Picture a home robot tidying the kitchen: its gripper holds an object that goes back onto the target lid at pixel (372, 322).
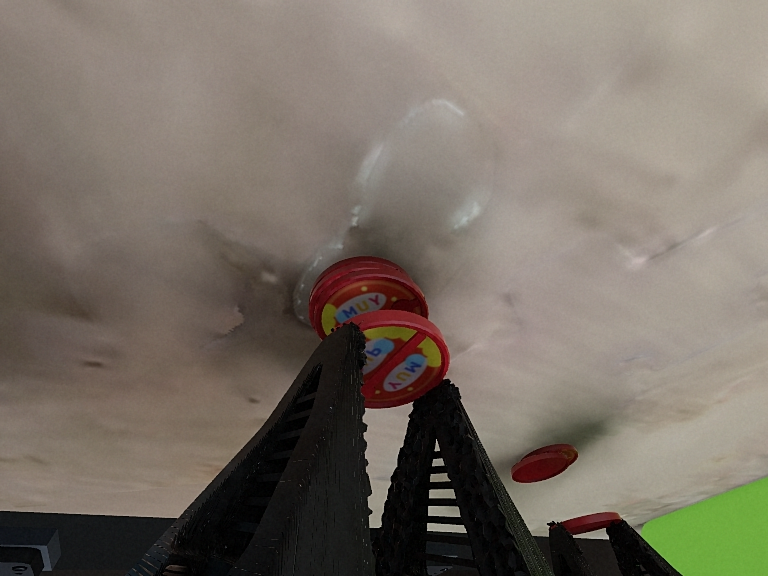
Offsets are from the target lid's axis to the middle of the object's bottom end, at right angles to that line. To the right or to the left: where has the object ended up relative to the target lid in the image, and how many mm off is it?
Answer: To the right, 3 mm
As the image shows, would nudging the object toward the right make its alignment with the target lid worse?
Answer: Yes
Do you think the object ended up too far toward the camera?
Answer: No
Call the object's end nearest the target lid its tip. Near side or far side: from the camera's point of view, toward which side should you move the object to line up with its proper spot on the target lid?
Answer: Near side
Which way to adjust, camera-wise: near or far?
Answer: Near.
